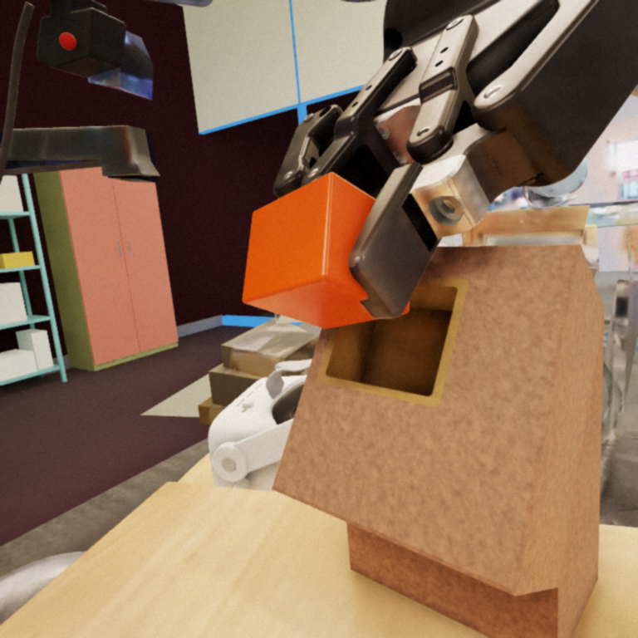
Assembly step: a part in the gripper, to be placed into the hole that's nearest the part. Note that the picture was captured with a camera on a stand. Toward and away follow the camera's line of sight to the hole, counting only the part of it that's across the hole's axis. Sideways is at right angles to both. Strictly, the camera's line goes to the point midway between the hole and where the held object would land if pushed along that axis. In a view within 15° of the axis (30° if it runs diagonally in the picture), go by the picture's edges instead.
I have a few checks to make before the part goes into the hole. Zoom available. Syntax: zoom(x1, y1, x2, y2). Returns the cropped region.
zoom(240, 180, 600, 540)
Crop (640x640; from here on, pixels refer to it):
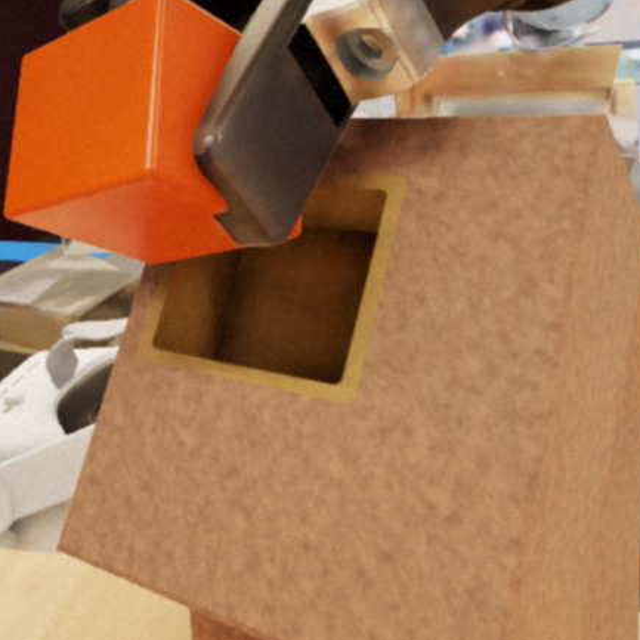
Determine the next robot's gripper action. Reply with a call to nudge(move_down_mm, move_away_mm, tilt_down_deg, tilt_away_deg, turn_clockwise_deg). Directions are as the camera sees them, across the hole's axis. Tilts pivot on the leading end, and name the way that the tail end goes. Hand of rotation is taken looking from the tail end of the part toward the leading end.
nudge(9.2, -11.1, -11, -4, 11)
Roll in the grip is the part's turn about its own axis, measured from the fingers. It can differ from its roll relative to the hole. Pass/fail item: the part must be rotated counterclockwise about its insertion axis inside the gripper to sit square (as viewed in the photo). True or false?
False
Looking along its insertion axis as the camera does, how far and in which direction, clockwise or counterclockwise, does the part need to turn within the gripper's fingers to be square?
It needs to turn 8° clockwise in the fingers.
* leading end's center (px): (226, 174)
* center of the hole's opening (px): (262, 273)
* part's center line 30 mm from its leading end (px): (91, 114)
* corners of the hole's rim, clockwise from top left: (200, 182), (388, 189), (340, 386), (150, 347)
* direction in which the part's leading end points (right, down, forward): [0.72, 0.24, 0.65]
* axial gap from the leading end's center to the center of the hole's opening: 10 mm
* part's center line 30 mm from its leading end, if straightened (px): (120, 85)
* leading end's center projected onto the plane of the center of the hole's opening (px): (255, 199)
